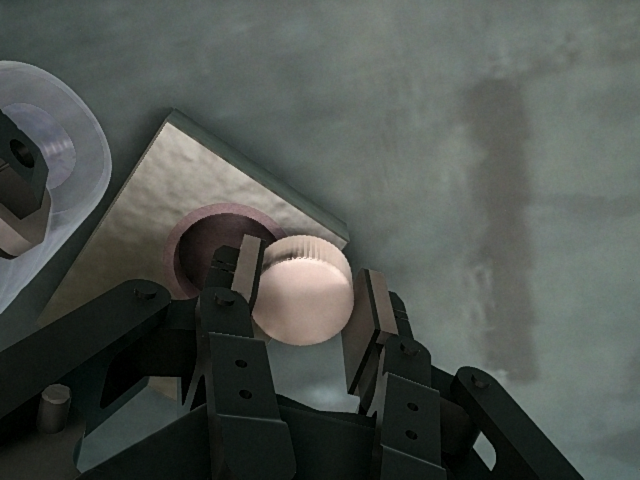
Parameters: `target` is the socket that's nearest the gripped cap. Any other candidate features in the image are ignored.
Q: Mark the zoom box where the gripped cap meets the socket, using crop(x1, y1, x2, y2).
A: crop(160, 50, 540, 430)
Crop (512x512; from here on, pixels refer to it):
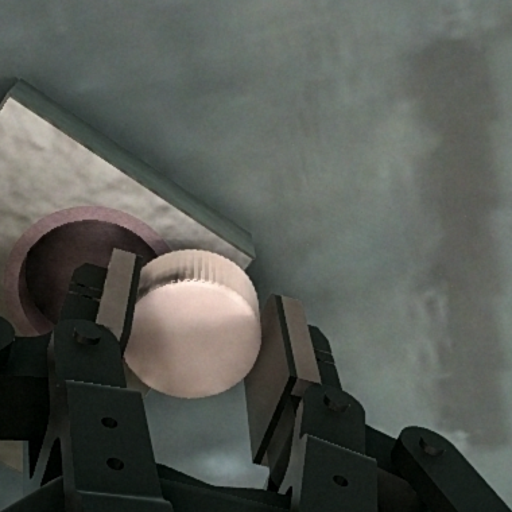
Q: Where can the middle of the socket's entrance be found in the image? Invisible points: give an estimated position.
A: [93, 290]
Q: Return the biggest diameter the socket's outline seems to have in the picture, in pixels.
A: 151 px
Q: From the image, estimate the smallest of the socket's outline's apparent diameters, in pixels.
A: 135 px
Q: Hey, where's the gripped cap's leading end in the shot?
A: [191, 306]
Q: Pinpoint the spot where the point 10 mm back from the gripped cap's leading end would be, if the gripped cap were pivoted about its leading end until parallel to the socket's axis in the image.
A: [191, 324]
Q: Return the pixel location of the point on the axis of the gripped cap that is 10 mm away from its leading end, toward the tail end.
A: [191, 328]
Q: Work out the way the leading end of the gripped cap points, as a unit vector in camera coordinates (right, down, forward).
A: [-0.01, -0.46, 0.89]
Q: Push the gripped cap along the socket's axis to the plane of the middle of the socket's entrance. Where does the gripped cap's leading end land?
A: [191, 297]
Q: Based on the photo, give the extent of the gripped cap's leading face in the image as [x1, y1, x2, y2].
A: [125, 246, 258, 361]
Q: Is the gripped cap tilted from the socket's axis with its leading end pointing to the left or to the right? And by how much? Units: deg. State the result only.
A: 0°
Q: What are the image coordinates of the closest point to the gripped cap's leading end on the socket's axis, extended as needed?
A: [91, 299]
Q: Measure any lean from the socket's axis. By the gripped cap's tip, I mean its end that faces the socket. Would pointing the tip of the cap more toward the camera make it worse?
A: Yes
